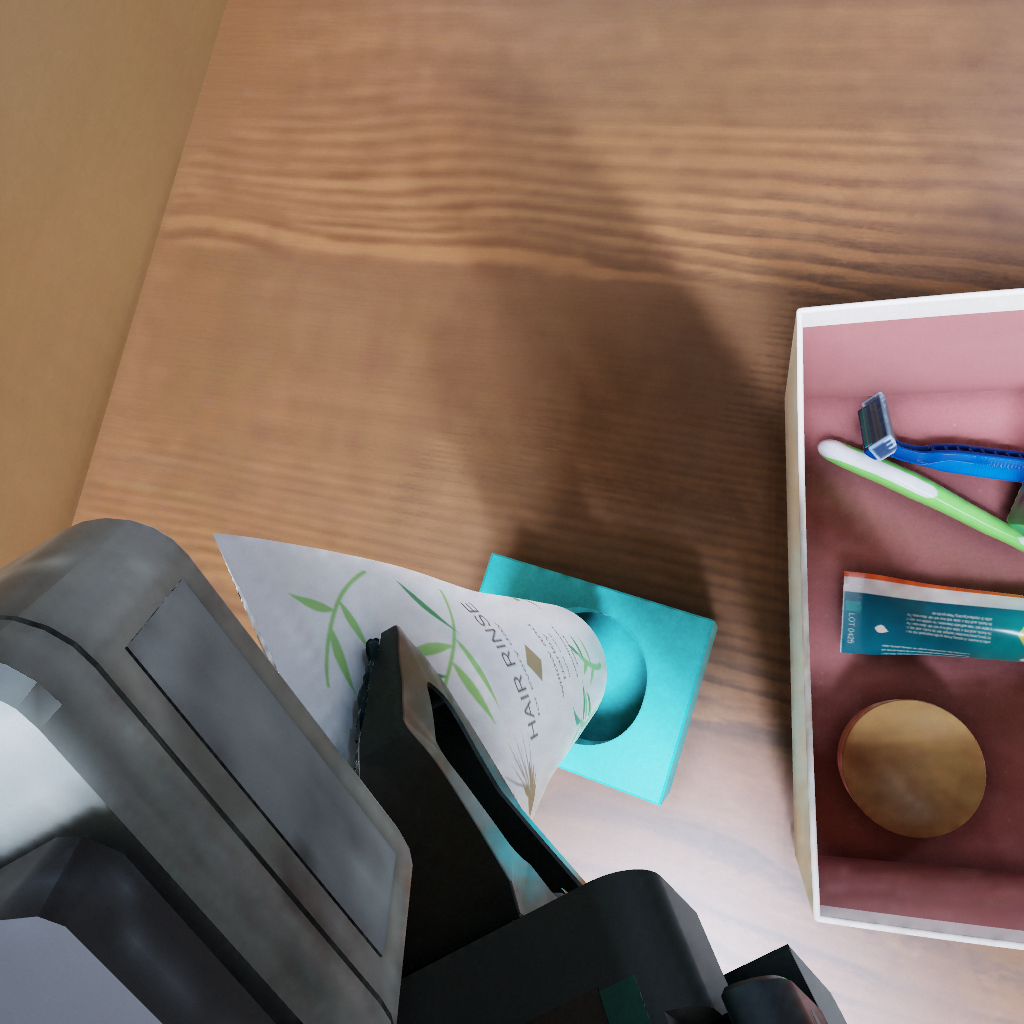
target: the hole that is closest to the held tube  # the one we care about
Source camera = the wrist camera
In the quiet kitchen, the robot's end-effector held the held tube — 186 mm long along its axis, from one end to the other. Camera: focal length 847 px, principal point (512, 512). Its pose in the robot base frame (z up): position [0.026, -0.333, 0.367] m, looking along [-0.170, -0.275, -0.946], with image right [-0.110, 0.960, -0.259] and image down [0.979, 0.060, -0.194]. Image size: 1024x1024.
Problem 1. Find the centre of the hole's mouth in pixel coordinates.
(581, 675)

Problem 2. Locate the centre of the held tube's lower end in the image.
(540, 671)

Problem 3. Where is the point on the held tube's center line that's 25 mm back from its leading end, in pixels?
(526, 676)

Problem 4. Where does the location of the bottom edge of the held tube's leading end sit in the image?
(541, 740)

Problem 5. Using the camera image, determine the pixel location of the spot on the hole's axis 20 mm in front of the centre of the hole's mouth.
(571, 674)

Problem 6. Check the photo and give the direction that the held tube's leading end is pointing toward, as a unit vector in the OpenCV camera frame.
[0.22, 0.12, 0.97]

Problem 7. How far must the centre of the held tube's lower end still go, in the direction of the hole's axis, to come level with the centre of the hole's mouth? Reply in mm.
Can't tell exactly when looking along the axis: roughly 0 to 34 mm. A side view would help.

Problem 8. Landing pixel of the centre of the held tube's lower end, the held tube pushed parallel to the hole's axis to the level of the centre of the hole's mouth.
(552, 672)

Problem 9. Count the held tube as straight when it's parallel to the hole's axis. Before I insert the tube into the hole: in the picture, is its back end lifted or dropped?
Dropped

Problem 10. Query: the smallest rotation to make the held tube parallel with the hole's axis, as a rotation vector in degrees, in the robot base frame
[3, -4, 0]

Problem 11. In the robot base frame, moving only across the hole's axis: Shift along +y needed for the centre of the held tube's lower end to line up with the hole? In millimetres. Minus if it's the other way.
11.3

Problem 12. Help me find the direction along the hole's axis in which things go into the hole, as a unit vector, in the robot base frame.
[0.00, 0.00, -1.00]

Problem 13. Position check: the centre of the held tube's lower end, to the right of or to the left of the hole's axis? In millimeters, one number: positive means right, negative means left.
-11.3

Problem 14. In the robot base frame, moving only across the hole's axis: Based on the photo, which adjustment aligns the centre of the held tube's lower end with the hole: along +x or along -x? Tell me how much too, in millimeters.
0.1 mm -x

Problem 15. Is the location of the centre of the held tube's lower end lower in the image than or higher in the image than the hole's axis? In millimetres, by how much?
1.2 mm higher

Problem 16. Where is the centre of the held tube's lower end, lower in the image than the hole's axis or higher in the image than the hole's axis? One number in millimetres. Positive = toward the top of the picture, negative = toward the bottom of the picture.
1.2
